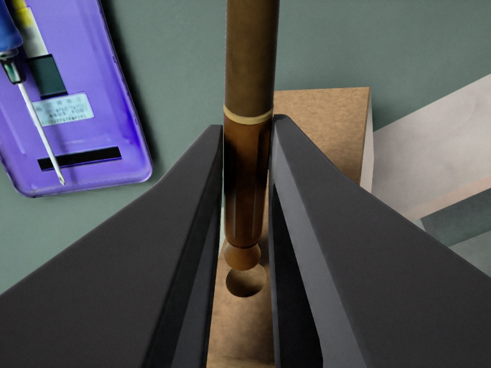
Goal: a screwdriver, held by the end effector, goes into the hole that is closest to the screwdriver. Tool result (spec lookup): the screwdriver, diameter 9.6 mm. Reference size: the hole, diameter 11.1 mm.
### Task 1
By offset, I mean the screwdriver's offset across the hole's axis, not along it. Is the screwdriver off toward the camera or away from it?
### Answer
away
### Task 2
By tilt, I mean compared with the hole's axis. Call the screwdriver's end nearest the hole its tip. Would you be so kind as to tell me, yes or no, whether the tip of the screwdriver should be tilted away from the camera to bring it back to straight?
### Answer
No
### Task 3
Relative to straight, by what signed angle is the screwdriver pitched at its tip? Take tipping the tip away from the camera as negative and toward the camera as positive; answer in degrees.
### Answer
-5°
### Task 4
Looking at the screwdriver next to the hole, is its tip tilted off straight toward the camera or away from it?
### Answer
Its tip is tilted off away from the camera.
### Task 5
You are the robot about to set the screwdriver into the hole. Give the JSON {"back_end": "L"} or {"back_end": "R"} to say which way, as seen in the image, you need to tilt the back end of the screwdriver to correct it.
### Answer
{"back_end": "L"}
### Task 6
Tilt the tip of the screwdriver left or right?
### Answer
Right
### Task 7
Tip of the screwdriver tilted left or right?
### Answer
Left
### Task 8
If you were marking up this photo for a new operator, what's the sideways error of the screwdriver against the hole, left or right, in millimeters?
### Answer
Right, 1 mm
